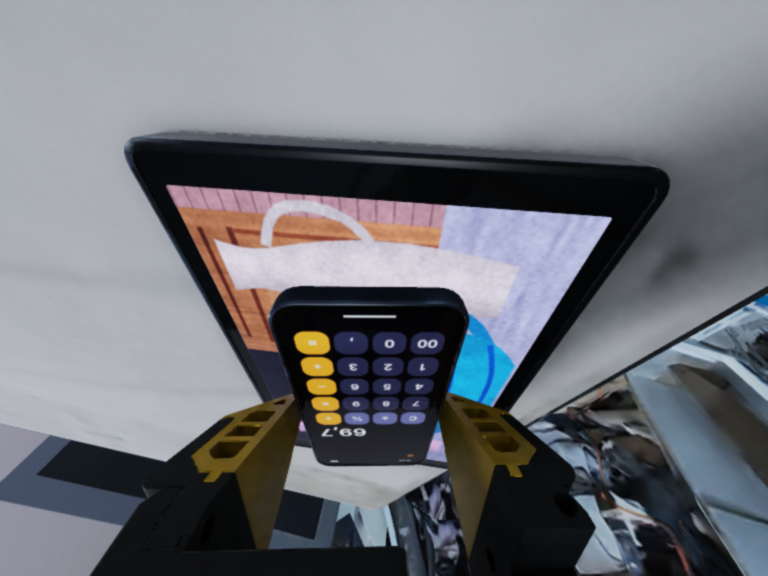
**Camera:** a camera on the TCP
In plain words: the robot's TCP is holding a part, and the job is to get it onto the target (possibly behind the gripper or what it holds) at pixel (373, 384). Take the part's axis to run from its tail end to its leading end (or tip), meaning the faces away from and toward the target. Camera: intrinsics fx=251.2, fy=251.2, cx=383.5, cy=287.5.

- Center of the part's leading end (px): [371, 393]
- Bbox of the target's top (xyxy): [109, 134, 691, 471]
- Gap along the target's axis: 10.9 mm
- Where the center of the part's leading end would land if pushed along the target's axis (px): [374, 376]
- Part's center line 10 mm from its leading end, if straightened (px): [368, 411]
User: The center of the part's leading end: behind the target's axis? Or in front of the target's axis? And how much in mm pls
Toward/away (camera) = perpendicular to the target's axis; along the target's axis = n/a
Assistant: 9.5 mm in front
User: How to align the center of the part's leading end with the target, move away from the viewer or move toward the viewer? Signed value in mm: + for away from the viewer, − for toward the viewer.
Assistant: 9.5
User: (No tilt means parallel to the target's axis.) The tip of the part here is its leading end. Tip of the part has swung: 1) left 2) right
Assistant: 1
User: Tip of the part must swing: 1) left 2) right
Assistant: 2
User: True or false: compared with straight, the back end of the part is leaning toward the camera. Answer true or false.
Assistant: true
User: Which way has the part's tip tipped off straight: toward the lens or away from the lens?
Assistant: Away from the lens, by 3°.
